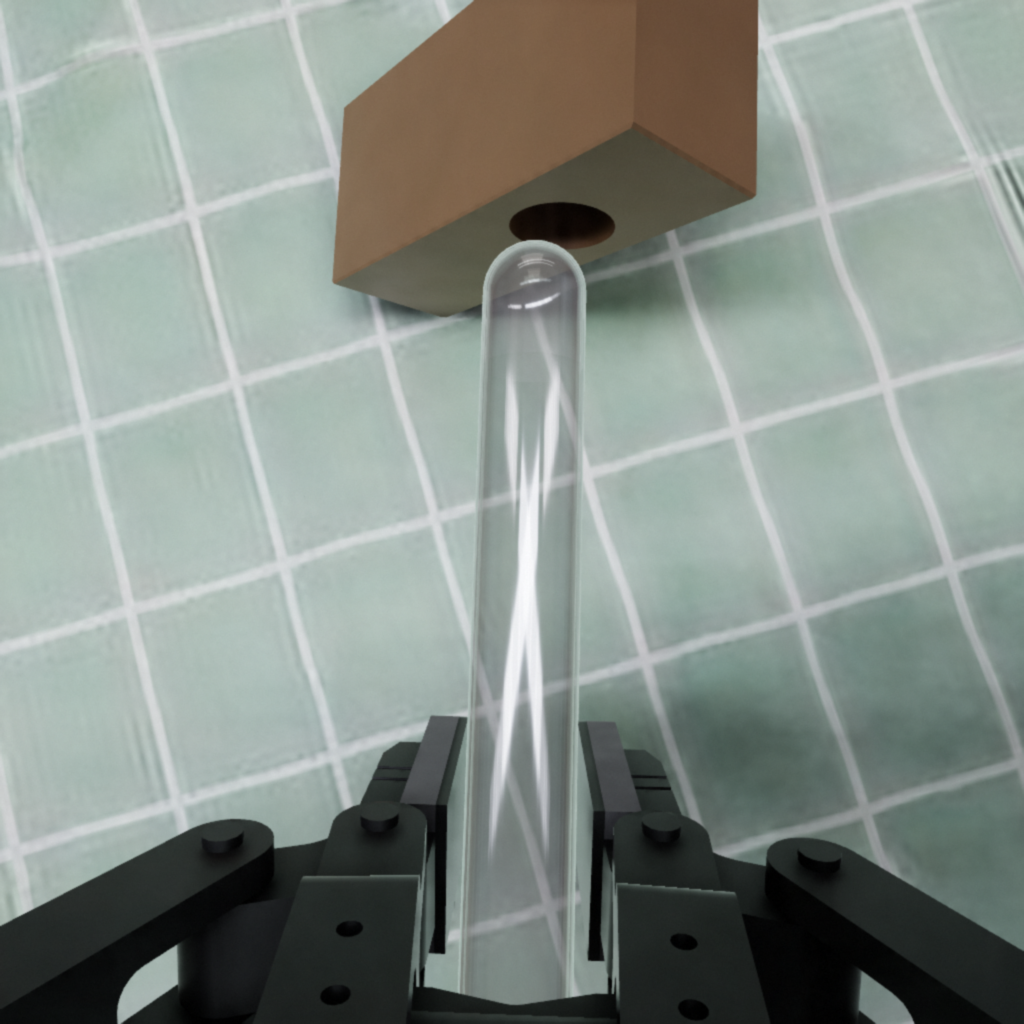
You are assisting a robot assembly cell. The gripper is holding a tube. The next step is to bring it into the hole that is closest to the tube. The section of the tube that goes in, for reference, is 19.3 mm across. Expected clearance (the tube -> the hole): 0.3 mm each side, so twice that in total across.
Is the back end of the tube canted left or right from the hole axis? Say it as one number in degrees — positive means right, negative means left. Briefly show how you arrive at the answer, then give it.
Leading end at x=535, y=245
50 mm back along its center line: x=528, y=506
If it were straight, that would be at x=525, y=507
The difference has a component of 3.7 px right
At about 5.5 px/mm, that's 3.7 / 5.5 = 0.7 mm
Its back end leans asin(0.7 / 50) = 1° that way, so its leading end points left
So: +1

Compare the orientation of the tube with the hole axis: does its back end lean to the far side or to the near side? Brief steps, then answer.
If it were straight, the tube would be seen about 66° from end-on
It's seen about 65° from end-on
Its back end leans 66 - 65 = 1° to the near side, so its leading end points to the far side
So: Near side

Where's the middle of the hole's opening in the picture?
x=561, y=227

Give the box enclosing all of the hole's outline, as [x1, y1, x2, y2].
[509, 202, 615, 249]

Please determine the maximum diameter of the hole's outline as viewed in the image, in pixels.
106 px

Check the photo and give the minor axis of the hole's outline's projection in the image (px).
47 px

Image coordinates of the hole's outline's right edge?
x=615, y=228

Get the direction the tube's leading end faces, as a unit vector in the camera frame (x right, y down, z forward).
[0.03, -0.99, 0.14]

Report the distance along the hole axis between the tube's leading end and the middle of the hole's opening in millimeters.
3.8 mm

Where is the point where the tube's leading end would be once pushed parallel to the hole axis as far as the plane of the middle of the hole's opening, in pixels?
x=536, y=226
